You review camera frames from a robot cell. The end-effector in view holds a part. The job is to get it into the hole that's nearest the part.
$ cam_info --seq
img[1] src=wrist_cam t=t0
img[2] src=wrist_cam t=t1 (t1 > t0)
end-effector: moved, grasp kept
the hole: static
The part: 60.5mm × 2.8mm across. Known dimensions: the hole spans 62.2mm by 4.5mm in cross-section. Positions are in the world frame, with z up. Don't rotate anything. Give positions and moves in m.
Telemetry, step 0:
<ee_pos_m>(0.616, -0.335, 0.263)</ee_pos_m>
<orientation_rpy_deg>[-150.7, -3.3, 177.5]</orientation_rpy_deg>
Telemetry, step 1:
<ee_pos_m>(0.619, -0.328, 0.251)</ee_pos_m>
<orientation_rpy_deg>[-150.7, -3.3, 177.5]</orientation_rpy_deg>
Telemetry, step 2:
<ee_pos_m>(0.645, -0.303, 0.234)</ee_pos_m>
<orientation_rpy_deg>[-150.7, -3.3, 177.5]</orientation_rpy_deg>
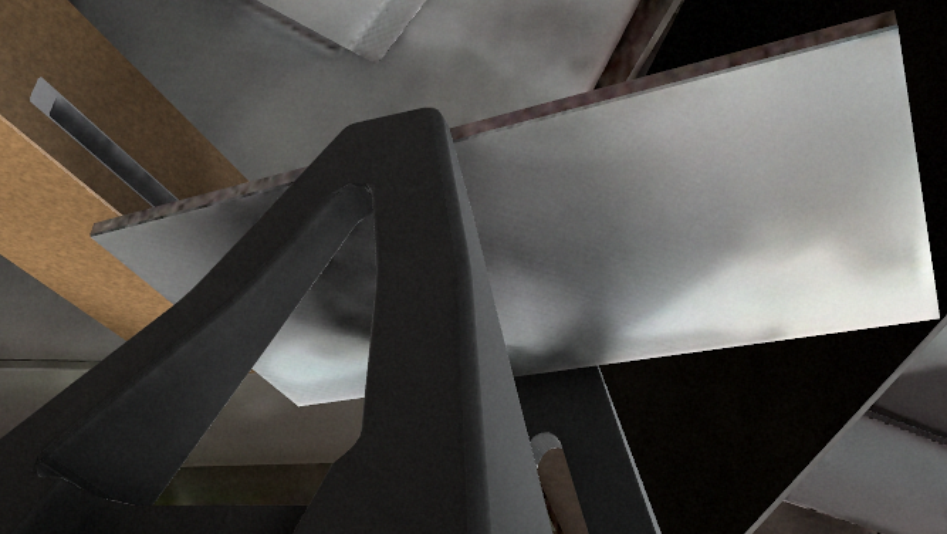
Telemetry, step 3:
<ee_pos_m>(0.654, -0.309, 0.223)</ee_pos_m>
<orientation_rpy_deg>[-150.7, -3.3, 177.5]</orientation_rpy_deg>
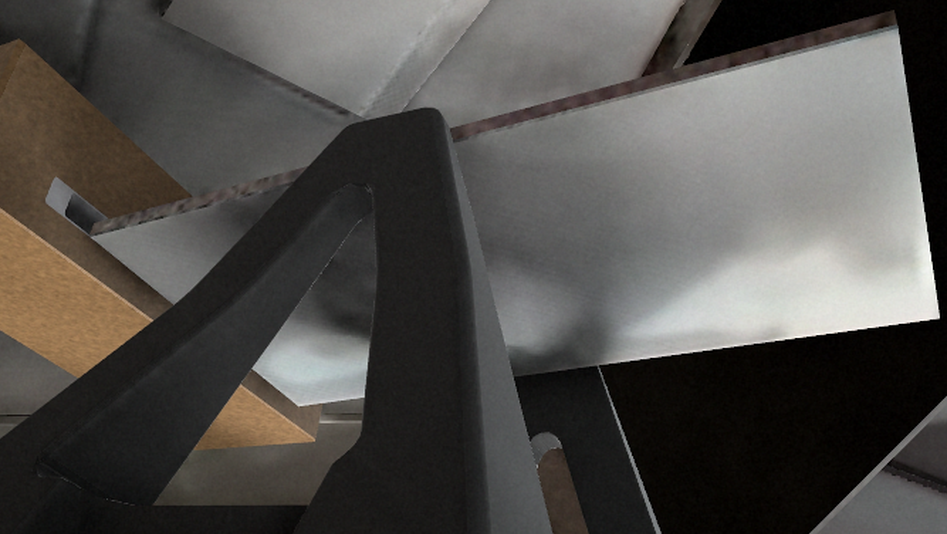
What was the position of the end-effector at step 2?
(0.645, -0.303, 0.234)
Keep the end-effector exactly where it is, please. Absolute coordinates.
(0.654, -0.309, 0.223)
